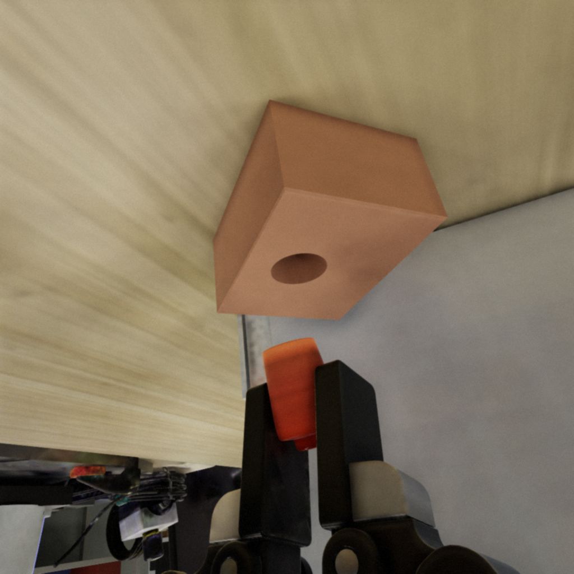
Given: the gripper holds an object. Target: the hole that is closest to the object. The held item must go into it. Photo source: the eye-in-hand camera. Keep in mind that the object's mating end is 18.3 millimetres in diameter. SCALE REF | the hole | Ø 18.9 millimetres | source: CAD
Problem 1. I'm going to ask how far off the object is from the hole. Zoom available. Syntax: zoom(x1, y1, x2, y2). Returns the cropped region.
zoom(170, 150, 470, 450)
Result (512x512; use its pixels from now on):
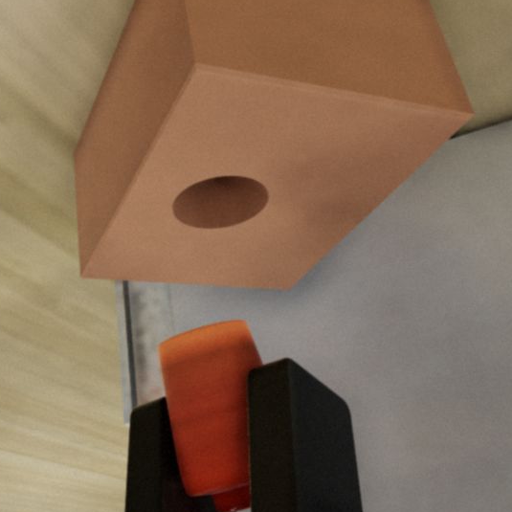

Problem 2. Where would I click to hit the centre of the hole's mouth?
(220, 203)

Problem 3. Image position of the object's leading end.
(201, 334)

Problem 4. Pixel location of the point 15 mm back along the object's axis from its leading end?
(226, 422)

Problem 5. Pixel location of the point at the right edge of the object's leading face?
(246, 320)

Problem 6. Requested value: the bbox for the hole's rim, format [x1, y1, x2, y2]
[172, 175, 268, 228]

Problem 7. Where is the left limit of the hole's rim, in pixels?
(172, 211)

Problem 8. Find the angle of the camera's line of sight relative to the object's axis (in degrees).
81

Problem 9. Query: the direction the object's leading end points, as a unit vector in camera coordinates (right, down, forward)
[-0.27, -0.92, 0.28]

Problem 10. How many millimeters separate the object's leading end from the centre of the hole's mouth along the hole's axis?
28.6 mm

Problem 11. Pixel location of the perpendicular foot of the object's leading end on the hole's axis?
(244, 341)

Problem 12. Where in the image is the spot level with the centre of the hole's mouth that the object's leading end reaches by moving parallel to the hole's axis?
(181, 191)

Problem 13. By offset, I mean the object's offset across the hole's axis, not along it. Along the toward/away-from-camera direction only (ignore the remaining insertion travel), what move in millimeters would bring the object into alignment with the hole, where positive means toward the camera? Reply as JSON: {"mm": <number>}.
{"mm": -6.4}

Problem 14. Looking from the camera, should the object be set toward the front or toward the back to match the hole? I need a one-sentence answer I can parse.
It should be set toward the back.

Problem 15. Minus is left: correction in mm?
7.0 mm

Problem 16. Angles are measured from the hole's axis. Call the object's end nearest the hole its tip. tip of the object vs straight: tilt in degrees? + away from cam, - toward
-13°

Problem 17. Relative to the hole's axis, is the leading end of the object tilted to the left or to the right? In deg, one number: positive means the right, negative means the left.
-7

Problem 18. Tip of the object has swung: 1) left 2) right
1
